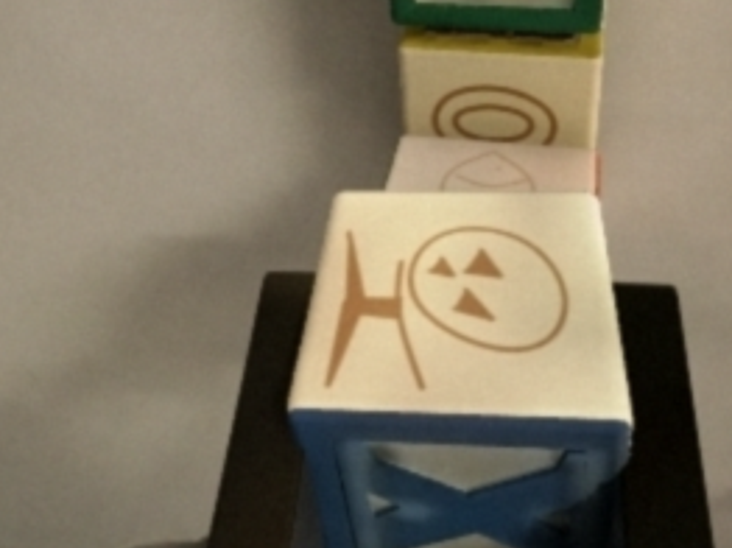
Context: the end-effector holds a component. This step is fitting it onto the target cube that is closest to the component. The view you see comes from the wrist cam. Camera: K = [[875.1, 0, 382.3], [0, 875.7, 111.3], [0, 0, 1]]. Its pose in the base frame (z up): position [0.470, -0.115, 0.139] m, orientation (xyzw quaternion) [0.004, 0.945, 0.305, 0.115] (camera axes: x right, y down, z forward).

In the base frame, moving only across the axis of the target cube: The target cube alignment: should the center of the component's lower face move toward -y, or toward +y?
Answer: -y

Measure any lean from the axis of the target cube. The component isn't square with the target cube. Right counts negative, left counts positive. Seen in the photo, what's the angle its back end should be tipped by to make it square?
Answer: 6°

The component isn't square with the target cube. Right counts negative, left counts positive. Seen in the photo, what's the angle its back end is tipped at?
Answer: -6°

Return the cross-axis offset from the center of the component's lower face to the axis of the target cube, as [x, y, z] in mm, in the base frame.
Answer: [0.2, -4.7, 0.0]

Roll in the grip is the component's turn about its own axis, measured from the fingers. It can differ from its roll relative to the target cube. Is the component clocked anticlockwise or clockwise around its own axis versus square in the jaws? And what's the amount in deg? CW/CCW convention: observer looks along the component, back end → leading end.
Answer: anticlockwise, 2°

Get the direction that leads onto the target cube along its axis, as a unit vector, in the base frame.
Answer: [0.00, 0.00, -1.00]

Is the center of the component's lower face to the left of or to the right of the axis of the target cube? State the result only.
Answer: right

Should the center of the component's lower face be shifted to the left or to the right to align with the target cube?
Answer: left

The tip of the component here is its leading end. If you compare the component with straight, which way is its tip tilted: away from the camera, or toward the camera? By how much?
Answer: Away from the camera, 2 degrees

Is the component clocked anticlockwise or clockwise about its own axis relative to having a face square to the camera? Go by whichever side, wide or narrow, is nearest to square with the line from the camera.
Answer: anticlockwise

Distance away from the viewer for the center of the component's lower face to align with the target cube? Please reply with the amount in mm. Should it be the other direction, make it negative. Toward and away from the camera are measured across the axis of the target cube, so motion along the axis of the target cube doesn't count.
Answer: -4.6

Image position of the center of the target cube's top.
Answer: x=496, y=95

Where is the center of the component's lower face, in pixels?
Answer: x=468, y=279

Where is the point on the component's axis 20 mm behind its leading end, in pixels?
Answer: x=462, y=420

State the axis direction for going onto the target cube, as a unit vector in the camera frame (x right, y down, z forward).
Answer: [0.21, -0.58, 0.79]

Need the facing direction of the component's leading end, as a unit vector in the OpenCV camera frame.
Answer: [0.11, -0.57, 0.81]

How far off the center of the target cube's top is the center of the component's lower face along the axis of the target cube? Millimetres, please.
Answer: 33.1 mm

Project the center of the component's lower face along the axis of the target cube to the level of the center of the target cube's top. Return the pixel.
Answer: x=498, y=120
